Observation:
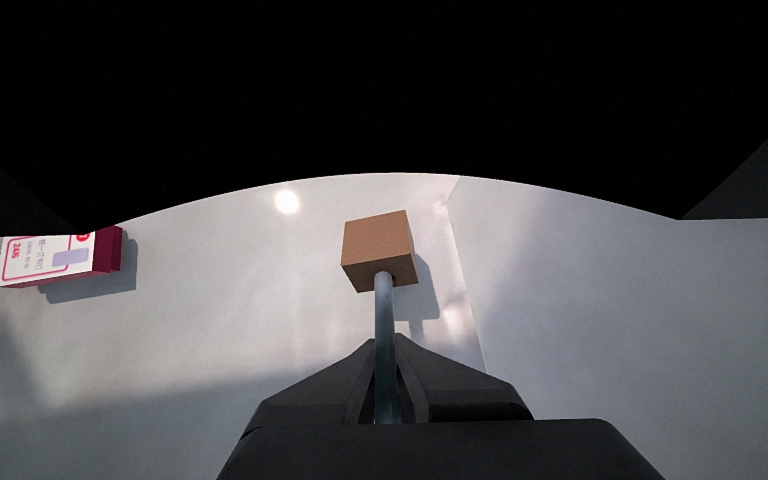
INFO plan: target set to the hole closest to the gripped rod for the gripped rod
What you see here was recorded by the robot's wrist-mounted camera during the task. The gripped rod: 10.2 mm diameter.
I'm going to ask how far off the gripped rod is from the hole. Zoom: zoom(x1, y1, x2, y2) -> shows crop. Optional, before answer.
zoom(350, 260, 450, 360)
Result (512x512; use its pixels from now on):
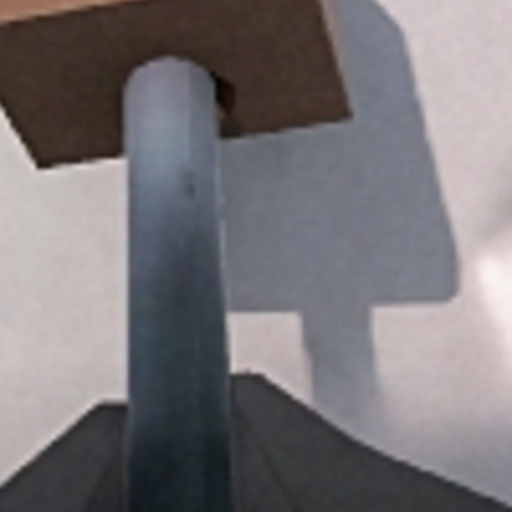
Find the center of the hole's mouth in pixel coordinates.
[186, 99]
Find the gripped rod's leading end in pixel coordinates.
[169, 81]
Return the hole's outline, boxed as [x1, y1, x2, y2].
[135, 69, 237, 128]
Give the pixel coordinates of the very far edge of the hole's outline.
[187, 128]
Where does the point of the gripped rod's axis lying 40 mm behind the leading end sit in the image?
[179, 419]
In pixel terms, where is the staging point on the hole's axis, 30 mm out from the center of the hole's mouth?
[195, 338]
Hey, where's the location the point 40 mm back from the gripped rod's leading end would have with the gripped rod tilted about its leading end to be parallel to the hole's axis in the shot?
[178, 424]
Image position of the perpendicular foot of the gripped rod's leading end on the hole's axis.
[186, 107]
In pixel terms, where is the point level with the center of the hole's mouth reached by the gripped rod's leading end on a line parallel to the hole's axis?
[169, 73]
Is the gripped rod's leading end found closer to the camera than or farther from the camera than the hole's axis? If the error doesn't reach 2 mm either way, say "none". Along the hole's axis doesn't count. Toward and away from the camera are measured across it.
closer
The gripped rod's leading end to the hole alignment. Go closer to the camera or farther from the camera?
farther
